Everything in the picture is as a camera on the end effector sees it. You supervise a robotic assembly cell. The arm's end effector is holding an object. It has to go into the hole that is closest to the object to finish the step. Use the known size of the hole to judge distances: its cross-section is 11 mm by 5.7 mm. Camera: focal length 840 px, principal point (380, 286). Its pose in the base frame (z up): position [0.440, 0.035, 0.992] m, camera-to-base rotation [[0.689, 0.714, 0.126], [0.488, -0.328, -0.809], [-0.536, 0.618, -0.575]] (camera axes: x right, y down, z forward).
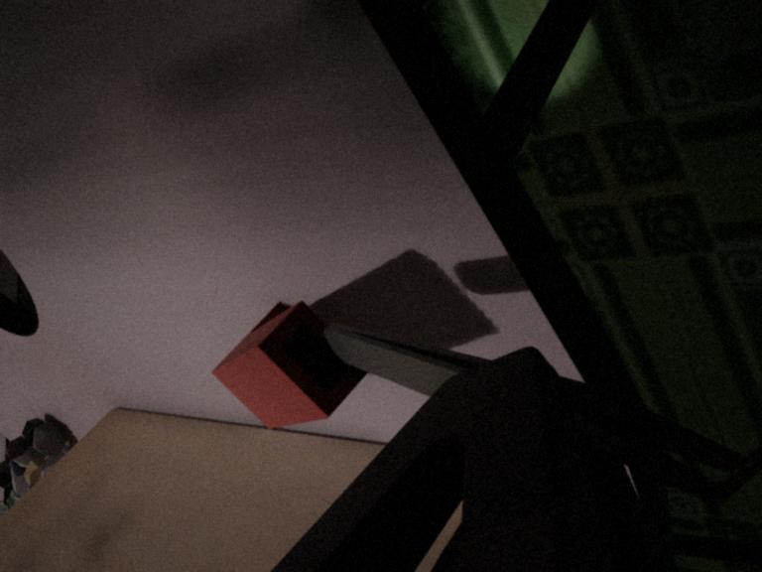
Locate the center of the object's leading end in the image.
(333, 340)
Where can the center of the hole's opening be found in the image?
(315, 358)
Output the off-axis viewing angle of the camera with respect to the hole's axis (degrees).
18.9 degrees
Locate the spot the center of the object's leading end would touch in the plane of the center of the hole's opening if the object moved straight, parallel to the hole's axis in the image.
(328, 343)
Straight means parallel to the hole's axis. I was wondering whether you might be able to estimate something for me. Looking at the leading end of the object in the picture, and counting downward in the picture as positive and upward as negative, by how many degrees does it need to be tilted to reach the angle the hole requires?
+16.0°
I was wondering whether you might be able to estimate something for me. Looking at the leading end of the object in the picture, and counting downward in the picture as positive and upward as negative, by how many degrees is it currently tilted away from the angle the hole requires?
-16.0°
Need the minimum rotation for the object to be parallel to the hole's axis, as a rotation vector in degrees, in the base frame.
[-8, -3, 14]
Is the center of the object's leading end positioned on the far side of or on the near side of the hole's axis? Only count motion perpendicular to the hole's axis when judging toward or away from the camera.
Far side
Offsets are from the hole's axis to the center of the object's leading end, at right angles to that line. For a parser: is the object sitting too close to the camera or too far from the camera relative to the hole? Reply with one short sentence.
It is too far from the camera.
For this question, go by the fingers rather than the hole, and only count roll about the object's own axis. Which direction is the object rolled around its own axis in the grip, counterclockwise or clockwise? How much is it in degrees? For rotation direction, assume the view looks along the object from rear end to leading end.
Clockwise, 10.5 degrees
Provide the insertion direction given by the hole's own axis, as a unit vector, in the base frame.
[0.00, -0.98, -0.20]
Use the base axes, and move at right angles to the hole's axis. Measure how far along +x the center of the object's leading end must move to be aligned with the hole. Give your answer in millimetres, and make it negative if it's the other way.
0
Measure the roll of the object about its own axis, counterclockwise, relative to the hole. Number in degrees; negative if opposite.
-9.4
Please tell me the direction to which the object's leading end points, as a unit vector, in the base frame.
[-0.24, -0.91, -0.32]
